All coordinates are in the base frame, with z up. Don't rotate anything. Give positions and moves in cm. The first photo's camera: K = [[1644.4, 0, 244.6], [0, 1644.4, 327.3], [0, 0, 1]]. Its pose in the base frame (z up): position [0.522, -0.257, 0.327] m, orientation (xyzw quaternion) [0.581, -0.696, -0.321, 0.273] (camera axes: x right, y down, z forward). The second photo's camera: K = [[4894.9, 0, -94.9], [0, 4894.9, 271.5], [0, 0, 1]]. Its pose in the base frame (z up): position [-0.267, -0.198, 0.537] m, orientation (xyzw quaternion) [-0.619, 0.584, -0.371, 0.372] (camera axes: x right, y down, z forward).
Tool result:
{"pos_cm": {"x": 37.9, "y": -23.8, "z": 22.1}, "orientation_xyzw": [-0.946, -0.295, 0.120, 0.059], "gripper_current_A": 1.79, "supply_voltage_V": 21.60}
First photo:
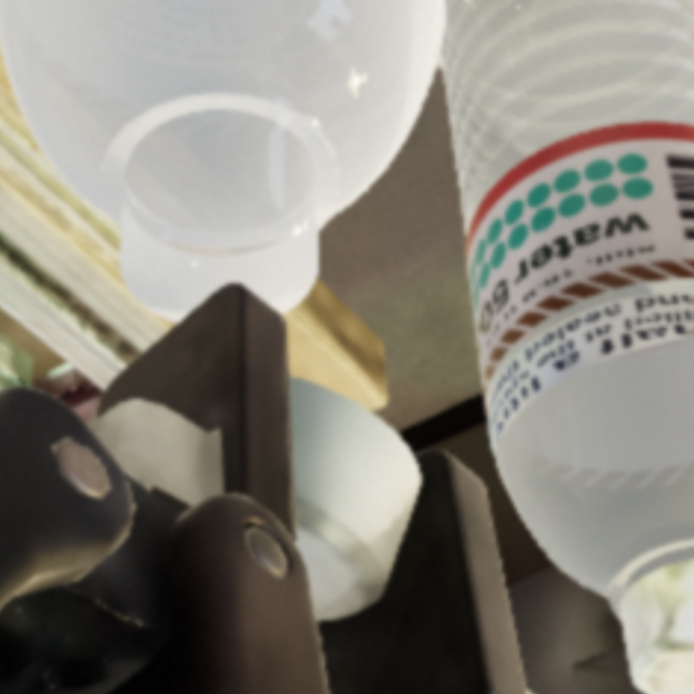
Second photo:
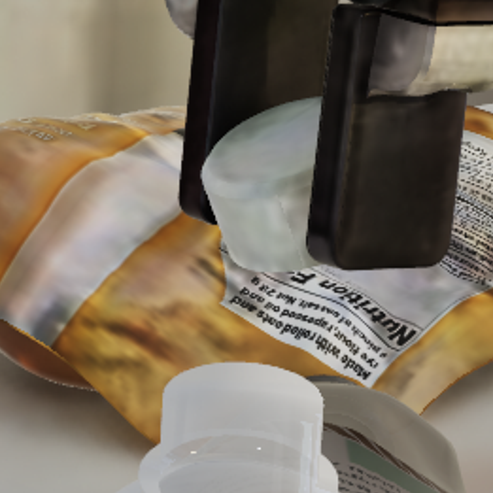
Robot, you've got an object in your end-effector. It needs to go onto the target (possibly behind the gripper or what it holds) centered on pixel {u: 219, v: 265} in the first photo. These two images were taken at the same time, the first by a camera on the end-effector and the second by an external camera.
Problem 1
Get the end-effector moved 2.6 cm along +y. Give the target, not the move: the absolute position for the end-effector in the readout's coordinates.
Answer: {"x": 37.9, "y": -21.2, "z": 22.1}
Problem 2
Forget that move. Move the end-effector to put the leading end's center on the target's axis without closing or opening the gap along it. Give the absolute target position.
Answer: {"x": 37.8, "y": -22.9, "z": 22.1}
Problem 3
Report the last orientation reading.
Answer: [-0.946, -0.295, 0.120, 0.059]
